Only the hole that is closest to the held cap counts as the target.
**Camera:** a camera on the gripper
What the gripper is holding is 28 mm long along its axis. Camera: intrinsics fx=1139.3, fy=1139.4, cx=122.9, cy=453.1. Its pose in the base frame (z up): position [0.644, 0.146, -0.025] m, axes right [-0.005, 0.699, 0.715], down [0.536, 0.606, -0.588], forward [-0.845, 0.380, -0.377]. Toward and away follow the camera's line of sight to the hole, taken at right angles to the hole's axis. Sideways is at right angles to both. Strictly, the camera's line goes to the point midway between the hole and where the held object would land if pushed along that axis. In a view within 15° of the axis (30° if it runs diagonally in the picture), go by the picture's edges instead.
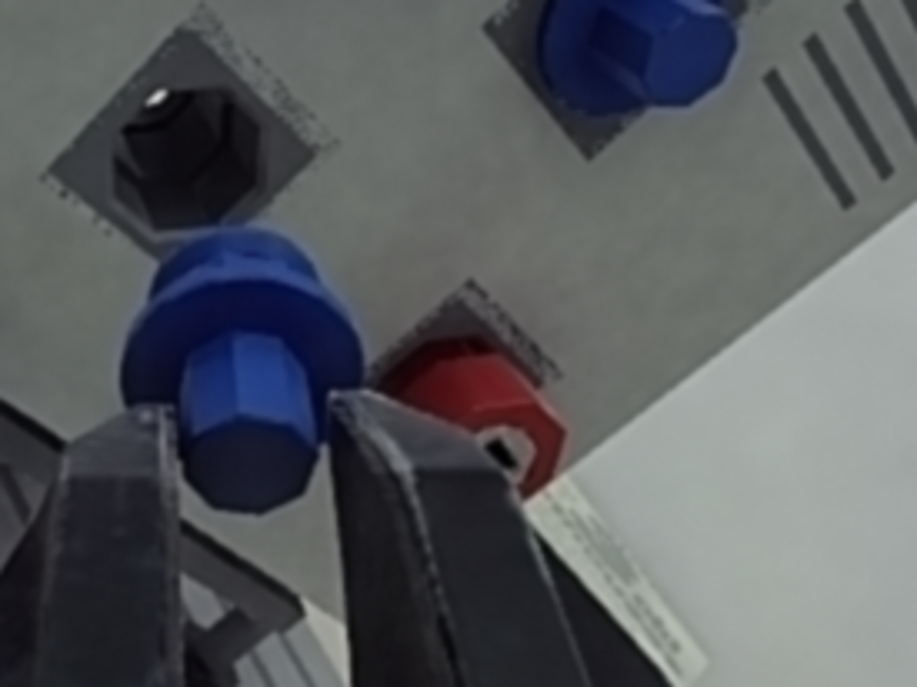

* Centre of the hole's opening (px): [189, 164]
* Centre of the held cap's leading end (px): [233, 293]
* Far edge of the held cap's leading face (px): [264, 354]
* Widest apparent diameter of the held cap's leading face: 165 px
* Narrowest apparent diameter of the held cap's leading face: 139 px
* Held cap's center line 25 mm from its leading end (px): [248, 446]
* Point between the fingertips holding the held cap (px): [238, 424]
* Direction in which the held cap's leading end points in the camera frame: [0.02, -0.64, 0.77]
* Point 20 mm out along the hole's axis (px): [227, 237]
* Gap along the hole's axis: 32.0 mm
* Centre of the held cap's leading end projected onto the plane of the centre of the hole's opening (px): [170, 168]
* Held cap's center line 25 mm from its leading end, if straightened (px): [304, 436]
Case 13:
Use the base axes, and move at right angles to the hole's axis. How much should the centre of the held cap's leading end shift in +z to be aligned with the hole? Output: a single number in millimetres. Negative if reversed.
1.9
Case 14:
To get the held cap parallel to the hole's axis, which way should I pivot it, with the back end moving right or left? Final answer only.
Right
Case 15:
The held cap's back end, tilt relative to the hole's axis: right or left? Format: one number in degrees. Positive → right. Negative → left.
-11
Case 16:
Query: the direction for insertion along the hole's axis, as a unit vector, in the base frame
[-0.98, -0.19, -0.06]
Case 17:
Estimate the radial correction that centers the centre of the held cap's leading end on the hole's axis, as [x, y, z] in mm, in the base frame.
[-0.4, 1.5, 1.9]
